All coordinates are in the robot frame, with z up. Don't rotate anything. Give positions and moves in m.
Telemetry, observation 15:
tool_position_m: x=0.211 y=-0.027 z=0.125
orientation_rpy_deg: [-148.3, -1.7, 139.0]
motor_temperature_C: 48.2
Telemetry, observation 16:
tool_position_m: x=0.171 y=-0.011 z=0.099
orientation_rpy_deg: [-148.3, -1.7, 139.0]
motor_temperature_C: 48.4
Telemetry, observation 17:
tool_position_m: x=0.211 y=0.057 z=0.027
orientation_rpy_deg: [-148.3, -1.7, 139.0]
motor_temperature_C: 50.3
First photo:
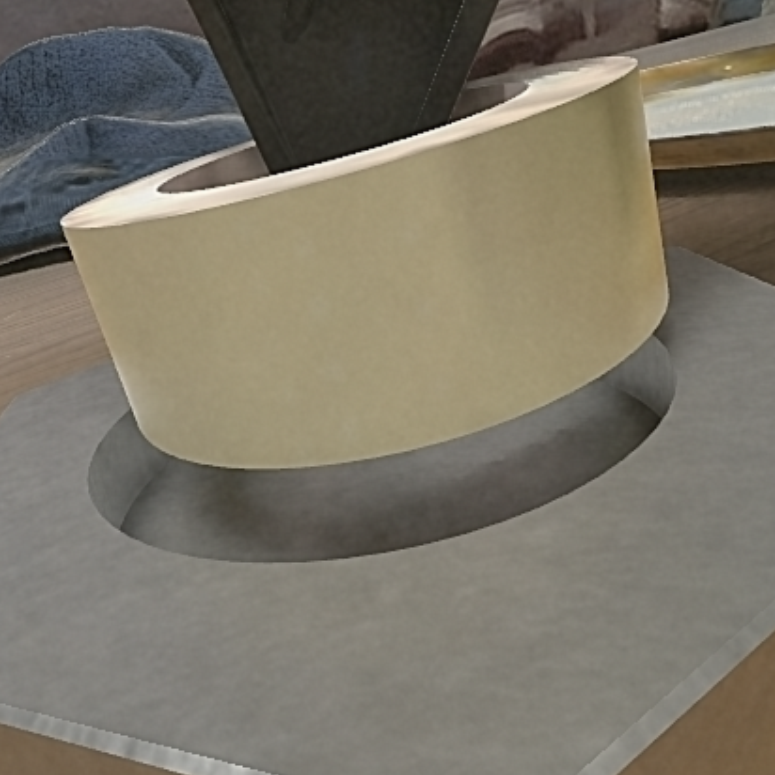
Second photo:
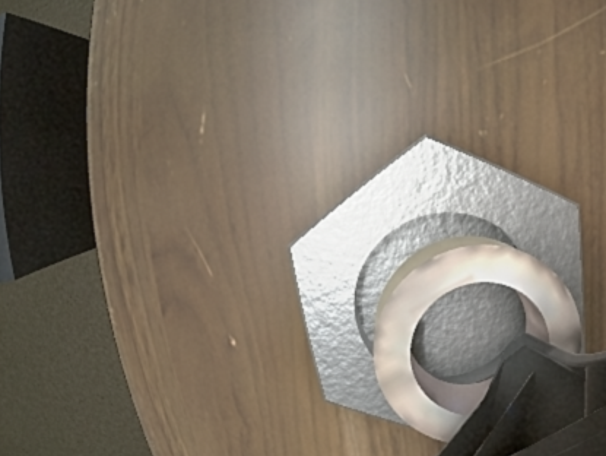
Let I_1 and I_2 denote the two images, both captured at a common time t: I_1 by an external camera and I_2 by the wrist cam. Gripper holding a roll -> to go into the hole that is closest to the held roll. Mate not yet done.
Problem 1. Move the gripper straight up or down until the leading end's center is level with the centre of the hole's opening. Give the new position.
x=0.211 y=0.057 z=0.023
